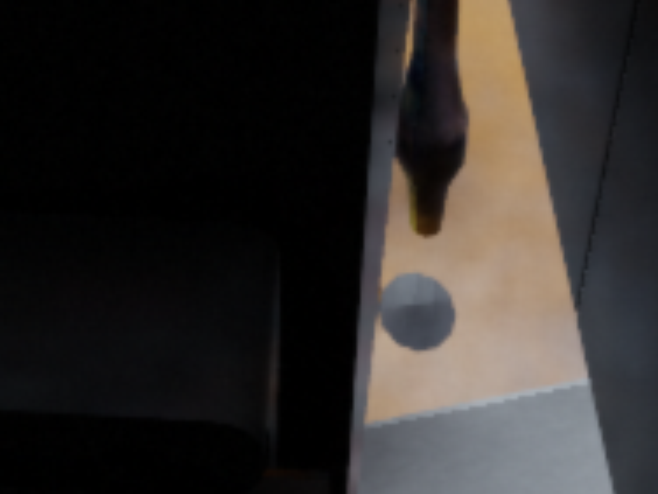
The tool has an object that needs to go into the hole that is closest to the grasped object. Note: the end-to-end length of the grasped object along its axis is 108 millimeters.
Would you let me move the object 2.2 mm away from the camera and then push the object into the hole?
Not yet. That move goes the wrong way. Swing the object's back end 4° towards the camera, pivoting on its leading end. Move the object 2.2 mm towards the camera. Then push it straight in.
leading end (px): (425, 222)
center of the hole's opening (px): (416, 310)
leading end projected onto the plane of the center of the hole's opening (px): (420, 293)
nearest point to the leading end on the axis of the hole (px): (422, 239)
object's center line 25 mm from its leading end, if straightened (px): (438, 56)
